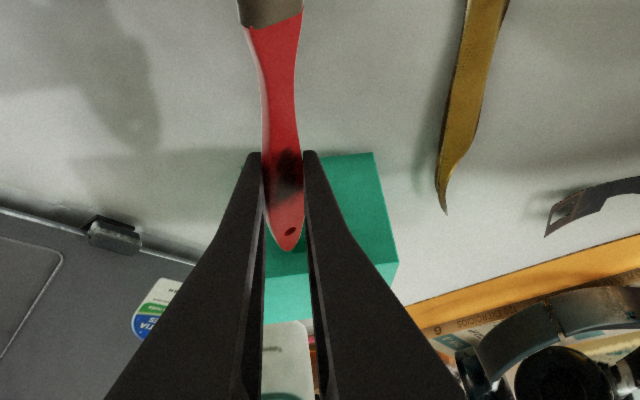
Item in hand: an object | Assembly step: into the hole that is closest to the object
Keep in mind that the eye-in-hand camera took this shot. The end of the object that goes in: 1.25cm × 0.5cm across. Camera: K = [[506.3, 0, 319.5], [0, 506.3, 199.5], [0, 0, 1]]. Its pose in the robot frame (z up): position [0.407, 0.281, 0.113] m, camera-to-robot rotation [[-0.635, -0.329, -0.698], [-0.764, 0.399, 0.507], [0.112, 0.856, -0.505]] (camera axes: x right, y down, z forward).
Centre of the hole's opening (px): (307, 244)
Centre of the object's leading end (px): (287, 245)
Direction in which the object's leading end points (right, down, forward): [-0.02, 0.51, 0.86]
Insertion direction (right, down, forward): [-0.01, 0.51, 0.86]
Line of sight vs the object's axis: 26°
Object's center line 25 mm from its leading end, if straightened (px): (283, 209)
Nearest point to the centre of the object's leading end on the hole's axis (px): (307, 241)
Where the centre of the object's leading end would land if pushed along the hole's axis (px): (287, 248)
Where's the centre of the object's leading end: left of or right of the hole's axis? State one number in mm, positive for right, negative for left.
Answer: -7
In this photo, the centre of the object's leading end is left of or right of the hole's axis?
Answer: Left
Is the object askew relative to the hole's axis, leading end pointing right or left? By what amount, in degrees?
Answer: 1° left
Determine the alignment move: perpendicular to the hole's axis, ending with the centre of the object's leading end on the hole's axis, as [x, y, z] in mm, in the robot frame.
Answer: [-4.6, -5.4, -0.6]
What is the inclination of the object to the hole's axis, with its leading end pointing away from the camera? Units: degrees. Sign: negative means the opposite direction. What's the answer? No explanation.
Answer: 0
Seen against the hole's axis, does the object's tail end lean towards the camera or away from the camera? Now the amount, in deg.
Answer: 0°
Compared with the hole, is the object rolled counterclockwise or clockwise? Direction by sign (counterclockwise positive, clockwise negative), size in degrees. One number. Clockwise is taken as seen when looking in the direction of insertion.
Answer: +24
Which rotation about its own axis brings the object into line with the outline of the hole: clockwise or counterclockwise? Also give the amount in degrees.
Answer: 24° clockwise
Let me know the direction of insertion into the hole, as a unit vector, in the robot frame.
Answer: [-0.76, 0.65, 0.00]
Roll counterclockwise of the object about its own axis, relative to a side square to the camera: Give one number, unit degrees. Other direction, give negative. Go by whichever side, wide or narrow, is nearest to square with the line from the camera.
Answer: +26
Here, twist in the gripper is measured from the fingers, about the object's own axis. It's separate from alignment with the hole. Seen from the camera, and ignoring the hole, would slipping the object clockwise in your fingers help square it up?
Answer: Yes
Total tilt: 1°
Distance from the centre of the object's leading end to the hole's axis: 7 mm
